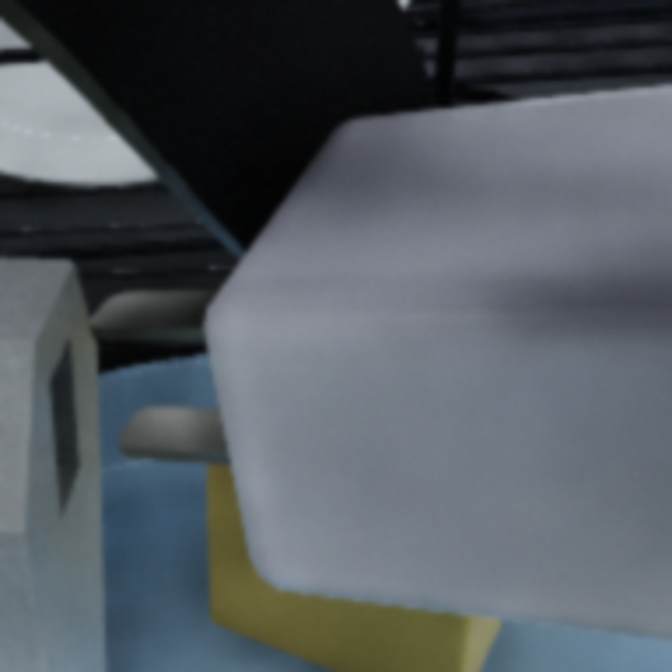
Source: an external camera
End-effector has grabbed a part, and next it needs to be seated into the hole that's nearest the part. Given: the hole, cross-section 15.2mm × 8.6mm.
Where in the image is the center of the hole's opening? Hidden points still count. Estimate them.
(65, 427)
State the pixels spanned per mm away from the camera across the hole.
2.3
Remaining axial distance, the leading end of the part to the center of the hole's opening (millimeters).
4.0 mm
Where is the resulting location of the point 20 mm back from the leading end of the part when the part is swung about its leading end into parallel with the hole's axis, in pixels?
(336, 388)
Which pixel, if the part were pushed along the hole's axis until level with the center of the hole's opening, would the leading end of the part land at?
(72, 372)
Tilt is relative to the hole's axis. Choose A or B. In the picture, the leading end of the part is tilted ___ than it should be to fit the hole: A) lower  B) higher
A
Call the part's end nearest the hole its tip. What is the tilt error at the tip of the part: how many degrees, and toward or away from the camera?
16° away from the camera
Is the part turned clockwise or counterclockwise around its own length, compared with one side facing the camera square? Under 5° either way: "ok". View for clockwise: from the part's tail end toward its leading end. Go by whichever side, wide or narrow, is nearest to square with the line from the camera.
counterclockwise
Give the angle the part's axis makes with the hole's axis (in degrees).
16°
